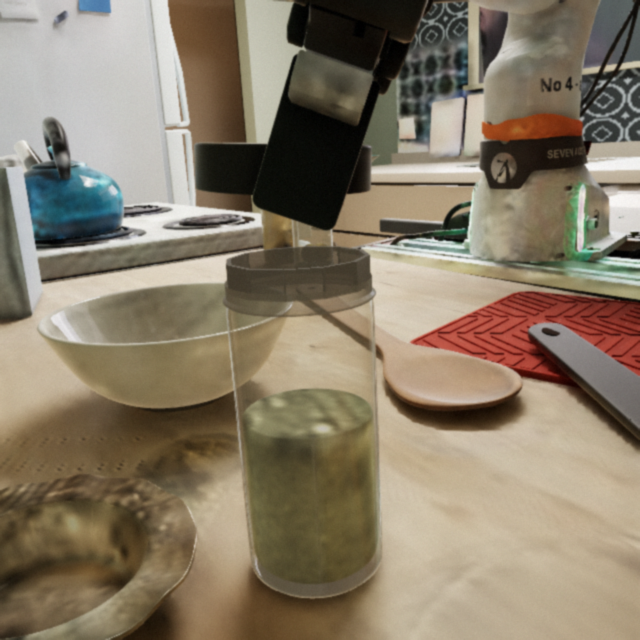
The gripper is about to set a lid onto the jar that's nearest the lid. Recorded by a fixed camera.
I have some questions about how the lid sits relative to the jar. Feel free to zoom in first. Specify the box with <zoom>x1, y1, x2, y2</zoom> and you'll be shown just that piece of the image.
<zoom>180, 110, 450, 380</zoom>
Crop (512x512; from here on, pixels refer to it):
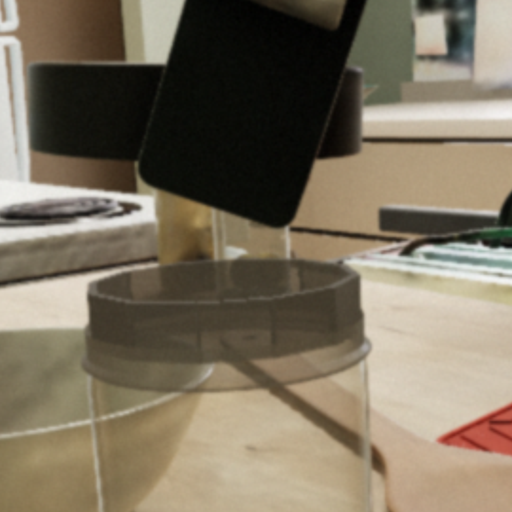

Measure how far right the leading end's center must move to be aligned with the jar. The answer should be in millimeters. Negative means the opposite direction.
2.5

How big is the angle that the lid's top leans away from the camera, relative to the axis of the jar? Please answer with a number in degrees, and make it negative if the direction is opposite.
-1

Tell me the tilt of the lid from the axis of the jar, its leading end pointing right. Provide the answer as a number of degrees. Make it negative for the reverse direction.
-4

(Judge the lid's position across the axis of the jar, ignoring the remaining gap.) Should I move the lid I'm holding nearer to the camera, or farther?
I should move it farther.

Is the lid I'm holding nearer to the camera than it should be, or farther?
It's nearer than it should be.

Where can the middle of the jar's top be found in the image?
(222, 276)

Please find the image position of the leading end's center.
(197, 149)

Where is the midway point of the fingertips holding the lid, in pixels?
(225, 199)

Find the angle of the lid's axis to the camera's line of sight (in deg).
86

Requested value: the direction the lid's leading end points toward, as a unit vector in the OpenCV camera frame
[-0.01, 0.96, 0.27]

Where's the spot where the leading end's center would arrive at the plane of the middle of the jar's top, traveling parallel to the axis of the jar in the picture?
(206, 281)
